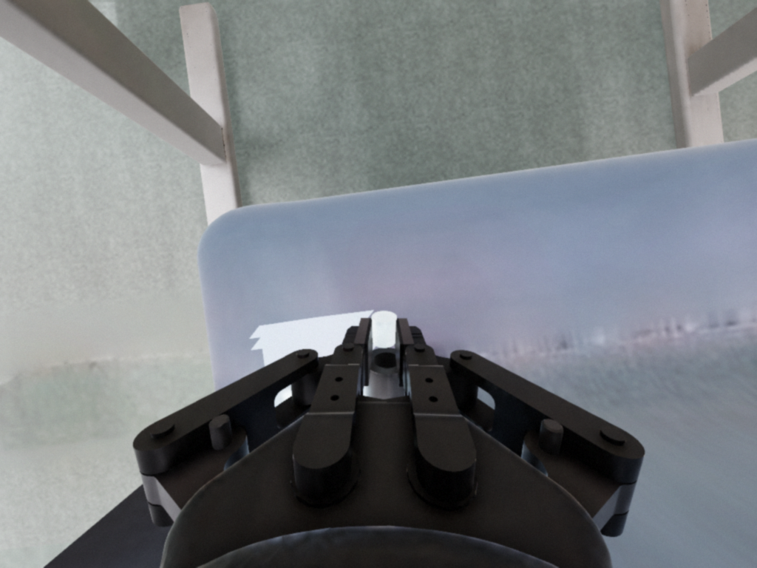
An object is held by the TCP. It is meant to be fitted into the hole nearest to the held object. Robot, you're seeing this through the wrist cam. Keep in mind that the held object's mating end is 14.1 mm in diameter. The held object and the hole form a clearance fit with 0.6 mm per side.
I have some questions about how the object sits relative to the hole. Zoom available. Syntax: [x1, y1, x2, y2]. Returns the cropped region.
[350, 300, 450, 400]
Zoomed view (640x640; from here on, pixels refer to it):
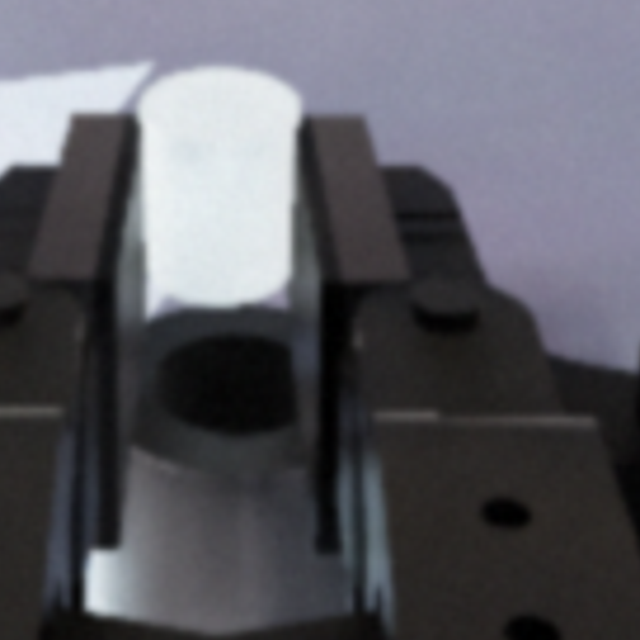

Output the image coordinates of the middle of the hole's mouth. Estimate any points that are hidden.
[237, 382]

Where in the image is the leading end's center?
[219, 269]

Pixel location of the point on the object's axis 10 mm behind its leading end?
[219, 175]

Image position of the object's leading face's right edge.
[292, 270]

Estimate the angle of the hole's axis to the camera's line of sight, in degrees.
55

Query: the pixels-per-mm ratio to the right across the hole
11.0

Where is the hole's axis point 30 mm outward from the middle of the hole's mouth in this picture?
[243, 79]

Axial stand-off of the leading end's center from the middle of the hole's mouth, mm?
7 mm

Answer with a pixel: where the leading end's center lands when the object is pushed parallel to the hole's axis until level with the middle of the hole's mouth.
[218, 330]

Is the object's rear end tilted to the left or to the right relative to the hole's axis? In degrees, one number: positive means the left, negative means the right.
1

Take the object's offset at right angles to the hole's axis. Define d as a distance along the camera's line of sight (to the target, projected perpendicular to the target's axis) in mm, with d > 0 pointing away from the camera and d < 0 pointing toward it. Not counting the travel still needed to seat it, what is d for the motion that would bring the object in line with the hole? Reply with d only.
-8
